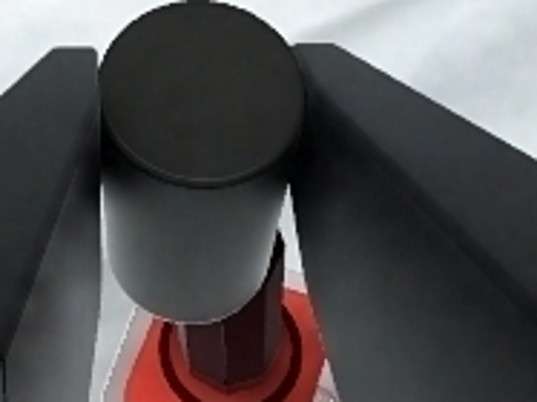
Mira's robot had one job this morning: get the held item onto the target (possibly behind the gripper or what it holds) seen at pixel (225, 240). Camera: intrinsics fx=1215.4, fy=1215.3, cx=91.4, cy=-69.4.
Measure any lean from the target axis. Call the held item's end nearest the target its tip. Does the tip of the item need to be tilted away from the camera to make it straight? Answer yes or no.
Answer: no
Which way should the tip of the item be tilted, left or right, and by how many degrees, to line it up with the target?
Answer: Right, 3.8 degrees
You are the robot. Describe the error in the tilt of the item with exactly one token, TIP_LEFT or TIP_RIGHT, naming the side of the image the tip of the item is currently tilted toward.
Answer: TIP_LEFT
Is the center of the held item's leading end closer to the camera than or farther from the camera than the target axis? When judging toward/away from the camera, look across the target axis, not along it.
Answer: closer
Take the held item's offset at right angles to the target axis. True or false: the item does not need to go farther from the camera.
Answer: False
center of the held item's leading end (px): [188, 243]
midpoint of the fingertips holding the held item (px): [175, 102]
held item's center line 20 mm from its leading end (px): [194, 162]
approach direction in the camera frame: [0.10, 0.63, 0.77]
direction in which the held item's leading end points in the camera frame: [0.04, 0.57, 0.82]
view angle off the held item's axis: 20.5 deg
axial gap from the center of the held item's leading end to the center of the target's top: 6.2 mm
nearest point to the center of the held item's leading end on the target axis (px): [224, 215]
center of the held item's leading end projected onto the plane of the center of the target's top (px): [190, 268]
